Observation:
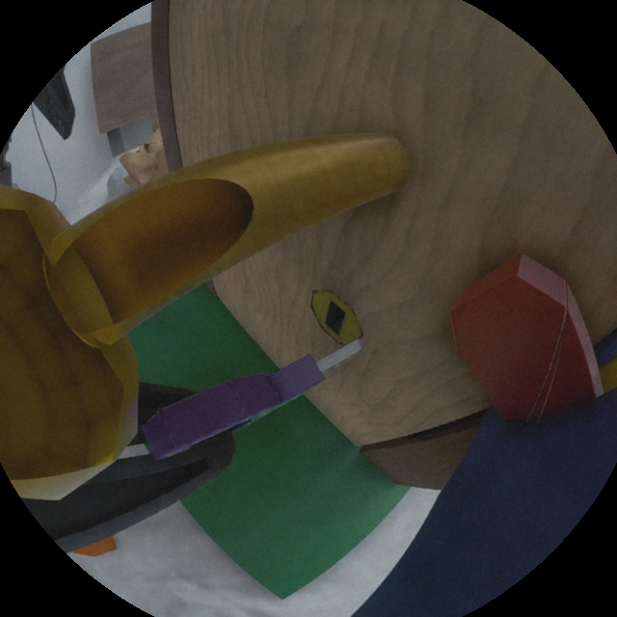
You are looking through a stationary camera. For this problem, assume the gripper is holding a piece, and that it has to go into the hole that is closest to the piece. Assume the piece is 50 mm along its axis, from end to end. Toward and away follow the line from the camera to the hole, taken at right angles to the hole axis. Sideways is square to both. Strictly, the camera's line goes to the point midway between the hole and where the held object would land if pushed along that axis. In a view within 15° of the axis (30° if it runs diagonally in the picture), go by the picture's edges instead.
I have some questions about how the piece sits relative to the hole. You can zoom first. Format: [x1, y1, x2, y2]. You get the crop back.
[230, 250, 450, 470]
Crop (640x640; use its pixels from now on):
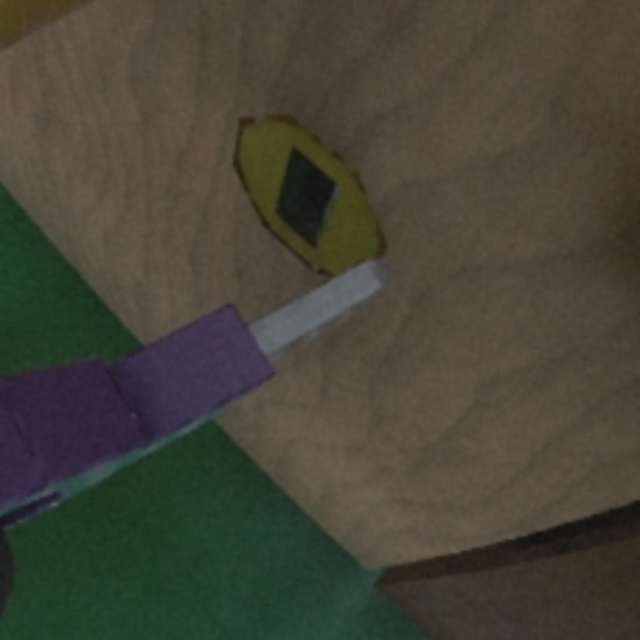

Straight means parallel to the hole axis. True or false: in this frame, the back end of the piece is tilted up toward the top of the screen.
True

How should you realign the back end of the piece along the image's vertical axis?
Tilt it down

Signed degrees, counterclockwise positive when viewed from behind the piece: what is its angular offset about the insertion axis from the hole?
-8

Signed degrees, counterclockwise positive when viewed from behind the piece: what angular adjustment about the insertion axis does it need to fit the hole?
+8

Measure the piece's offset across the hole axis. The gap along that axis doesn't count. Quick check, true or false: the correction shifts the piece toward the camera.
False

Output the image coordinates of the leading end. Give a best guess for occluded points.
(371, 280)

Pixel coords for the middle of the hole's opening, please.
(303, 200)

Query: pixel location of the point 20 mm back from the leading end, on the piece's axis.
(177, 390)

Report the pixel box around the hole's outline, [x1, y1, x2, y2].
[280, 152, 335, 242]

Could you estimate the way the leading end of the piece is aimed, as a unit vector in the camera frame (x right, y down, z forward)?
[0.82, -0.34, 0.46]

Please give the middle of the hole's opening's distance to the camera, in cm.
6.7 cm

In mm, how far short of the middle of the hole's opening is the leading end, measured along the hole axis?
3.0 mm

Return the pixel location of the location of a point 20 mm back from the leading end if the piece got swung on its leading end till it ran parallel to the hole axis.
(202, 433)

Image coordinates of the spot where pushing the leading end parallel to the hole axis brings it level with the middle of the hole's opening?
(392, 260)

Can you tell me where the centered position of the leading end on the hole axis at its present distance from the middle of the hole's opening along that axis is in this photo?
(282, 217)
